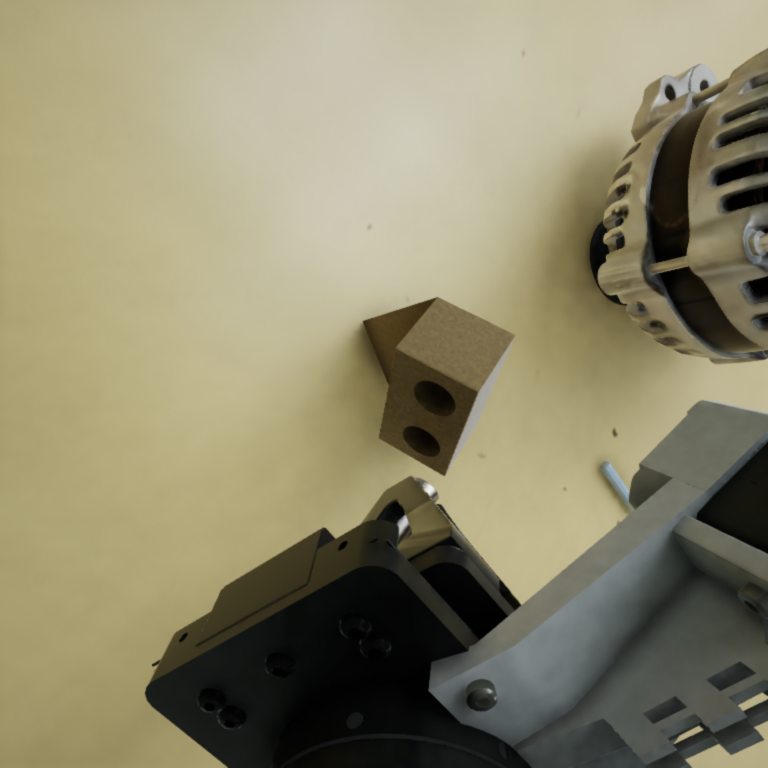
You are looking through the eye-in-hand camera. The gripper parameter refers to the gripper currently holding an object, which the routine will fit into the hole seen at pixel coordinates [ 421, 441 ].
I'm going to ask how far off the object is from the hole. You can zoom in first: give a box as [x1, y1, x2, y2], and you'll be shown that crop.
[400, 410, 540, 550]
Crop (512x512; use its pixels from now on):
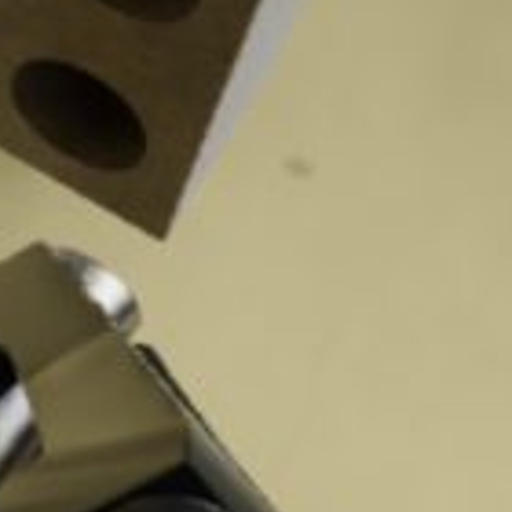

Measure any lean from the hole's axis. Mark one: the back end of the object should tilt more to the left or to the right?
right

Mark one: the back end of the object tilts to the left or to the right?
left

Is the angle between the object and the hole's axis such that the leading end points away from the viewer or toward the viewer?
toward

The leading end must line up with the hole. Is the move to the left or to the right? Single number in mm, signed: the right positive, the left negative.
-11
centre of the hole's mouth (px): (77, 115)
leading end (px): (95, 284)
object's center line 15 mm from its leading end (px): (11, 395)
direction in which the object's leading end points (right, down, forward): [0.60, -0.67, 0.44]
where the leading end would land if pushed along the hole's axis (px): (169, 167)
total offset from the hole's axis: 12 mm
